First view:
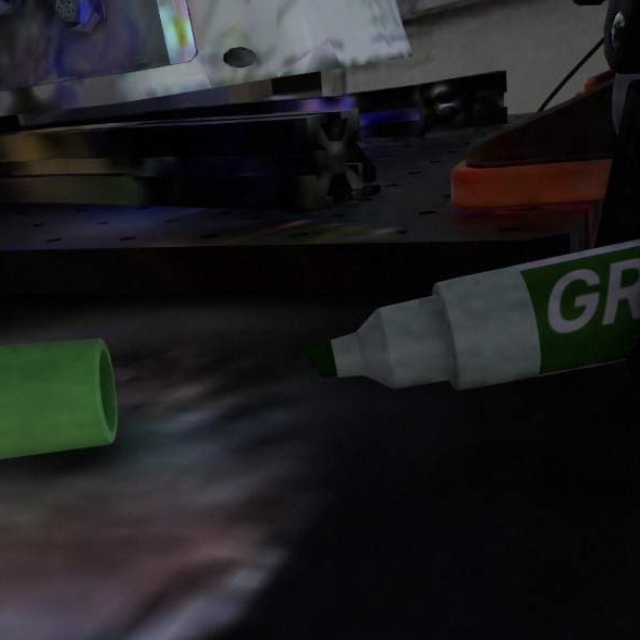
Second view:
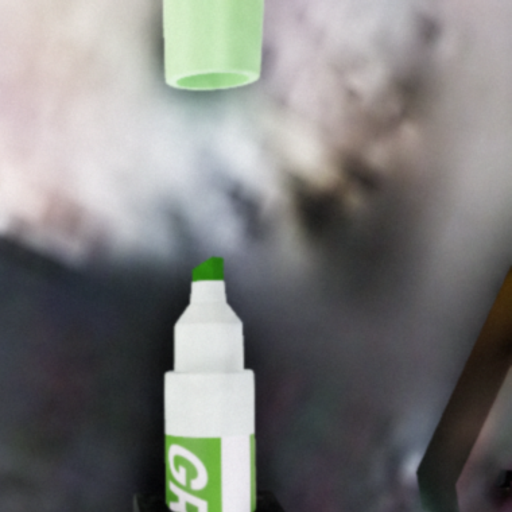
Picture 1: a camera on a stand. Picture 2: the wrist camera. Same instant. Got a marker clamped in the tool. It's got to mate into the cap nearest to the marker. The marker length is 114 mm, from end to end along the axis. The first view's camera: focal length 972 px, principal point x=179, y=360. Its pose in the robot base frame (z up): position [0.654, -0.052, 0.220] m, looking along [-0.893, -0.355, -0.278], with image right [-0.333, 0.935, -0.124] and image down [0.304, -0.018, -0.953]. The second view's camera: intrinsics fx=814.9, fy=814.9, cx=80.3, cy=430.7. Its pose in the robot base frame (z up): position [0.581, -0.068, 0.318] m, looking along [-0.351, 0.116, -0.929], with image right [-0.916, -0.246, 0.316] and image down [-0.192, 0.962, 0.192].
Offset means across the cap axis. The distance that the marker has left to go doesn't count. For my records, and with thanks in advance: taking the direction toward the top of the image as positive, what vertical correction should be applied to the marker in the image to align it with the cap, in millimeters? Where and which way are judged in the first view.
-1 mm
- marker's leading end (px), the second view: x=210, y=258
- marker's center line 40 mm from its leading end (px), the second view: x=212, y=466
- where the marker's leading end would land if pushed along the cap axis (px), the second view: x=211, y=78
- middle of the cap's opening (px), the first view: x=107, y=390
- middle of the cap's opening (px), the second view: x=212, y=80
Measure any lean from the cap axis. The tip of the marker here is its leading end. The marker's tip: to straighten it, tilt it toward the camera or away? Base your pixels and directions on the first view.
Toward, by 3.5°.
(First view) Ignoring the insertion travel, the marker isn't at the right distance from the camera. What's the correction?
Move it farther from the camera.
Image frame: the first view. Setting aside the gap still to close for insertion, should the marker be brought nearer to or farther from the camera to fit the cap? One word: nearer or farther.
farther
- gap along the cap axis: 32 mm
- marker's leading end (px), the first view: x=305, y=360
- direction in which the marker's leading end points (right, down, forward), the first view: [-0.97, 0.20, 0.15]
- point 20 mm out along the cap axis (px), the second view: x=211, y=193
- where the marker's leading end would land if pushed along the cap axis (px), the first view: x=105, y=382
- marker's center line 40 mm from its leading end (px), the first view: x=567, y=309
